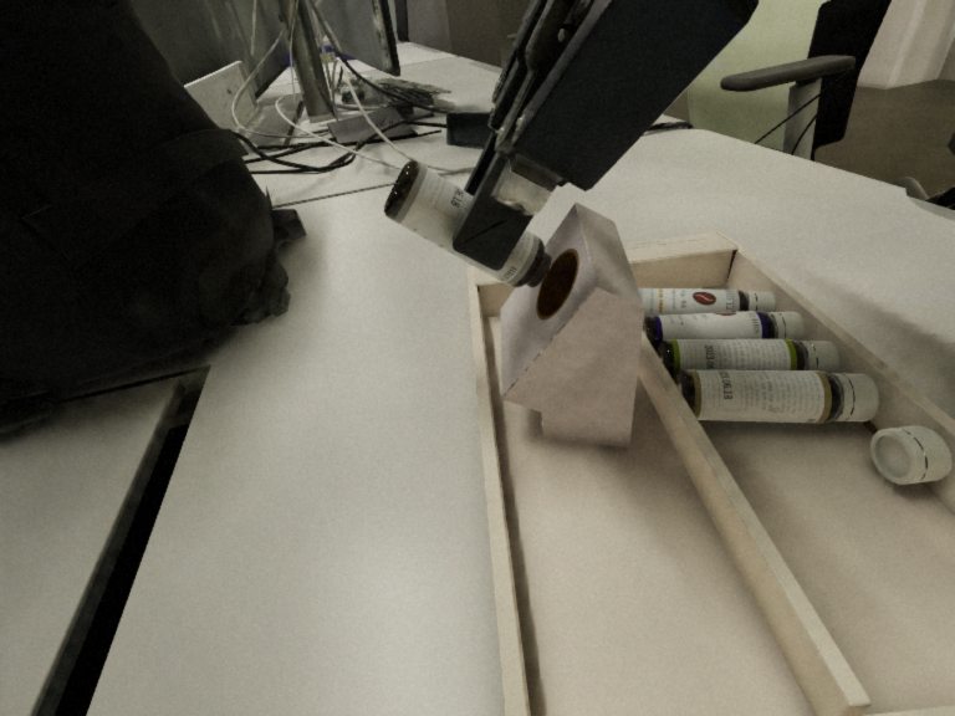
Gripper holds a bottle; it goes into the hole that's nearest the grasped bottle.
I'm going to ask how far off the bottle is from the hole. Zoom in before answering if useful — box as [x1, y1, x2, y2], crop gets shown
[340, 130, 610, 400]
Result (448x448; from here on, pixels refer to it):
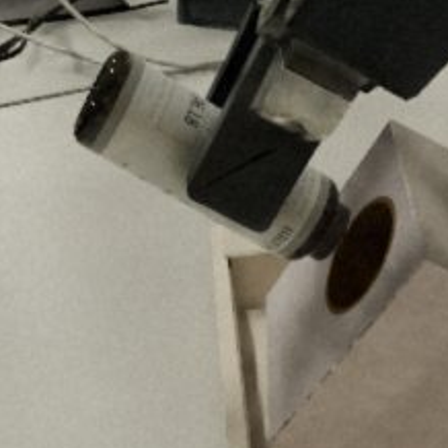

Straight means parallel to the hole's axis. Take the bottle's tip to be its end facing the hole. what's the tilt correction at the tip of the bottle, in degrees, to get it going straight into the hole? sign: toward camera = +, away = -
+2.1°

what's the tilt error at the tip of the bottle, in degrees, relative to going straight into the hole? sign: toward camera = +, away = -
-2.1°

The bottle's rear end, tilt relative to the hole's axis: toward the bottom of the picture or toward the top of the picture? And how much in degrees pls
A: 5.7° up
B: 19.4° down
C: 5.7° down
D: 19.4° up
A

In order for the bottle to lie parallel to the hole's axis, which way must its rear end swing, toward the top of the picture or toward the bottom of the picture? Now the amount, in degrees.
down, 5.7°

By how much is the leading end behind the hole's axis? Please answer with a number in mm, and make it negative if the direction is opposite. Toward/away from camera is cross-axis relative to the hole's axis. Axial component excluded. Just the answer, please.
6.4

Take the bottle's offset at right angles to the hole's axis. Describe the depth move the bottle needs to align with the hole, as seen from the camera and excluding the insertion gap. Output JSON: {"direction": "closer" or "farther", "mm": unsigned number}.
{"direction": "closer", "mm": 6.4}

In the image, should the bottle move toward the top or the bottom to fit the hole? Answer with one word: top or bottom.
bottom

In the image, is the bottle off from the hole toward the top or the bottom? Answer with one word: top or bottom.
top

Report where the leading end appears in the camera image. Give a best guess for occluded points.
(331, 233)

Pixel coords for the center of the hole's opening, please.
(358, 255)

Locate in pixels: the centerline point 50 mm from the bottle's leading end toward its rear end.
(164, 135)

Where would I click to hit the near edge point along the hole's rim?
(380, 265)

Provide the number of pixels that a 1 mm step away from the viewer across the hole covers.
1.5

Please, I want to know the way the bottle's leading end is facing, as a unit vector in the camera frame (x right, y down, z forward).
[0.84, 0.40, 0.36]

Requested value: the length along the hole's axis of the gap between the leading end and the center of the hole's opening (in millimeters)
7.0 mm

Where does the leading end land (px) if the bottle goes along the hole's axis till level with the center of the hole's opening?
(353, 243)

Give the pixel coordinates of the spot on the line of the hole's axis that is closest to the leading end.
(335, 245)

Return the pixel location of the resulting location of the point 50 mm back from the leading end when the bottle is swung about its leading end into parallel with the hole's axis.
(154, 154)

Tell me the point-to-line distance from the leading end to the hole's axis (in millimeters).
6.8 mm
